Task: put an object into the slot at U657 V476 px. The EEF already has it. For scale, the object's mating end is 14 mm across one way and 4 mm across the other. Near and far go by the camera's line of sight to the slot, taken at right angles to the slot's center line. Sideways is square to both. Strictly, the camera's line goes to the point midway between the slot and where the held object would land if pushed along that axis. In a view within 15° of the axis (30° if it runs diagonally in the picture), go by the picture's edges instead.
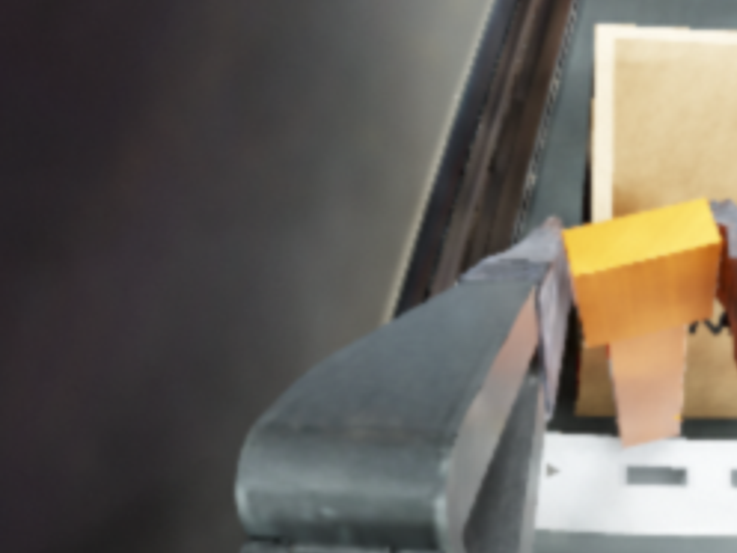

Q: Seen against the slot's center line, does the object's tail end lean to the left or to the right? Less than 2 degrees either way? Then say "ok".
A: Left

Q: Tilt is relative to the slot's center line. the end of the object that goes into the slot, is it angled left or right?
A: right

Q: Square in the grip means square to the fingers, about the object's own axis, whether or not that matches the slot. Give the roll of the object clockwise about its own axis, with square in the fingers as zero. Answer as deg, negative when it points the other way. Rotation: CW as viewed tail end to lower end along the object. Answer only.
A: -12

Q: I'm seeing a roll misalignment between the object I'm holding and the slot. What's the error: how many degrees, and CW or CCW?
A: 16° CCW

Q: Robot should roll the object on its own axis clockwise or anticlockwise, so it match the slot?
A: clockwise

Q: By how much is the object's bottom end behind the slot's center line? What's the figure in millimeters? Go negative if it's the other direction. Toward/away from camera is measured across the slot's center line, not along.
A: 8

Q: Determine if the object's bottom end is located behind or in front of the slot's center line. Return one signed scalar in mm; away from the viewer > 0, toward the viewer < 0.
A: 8

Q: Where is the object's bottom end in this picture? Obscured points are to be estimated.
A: (649, 434)

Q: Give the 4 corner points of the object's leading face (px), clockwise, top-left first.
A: (618, 433), (675, 419), (680, 434), (623, 449)

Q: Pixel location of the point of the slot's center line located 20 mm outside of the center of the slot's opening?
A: (667, 454)

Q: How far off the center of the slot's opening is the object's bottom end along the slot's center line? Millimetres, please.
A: Hard to tell at this size: about 0 to 18 mm. A closer look would settle it.

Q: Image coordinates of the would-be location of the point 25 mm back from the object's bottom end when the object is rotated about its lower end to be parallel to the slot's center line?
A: (661, 401)

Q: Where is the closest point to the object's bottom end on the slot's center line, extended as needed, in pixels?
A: (658, 472)

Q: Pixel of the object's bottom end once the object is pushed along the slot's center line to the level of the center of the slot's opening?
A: (648, 438)
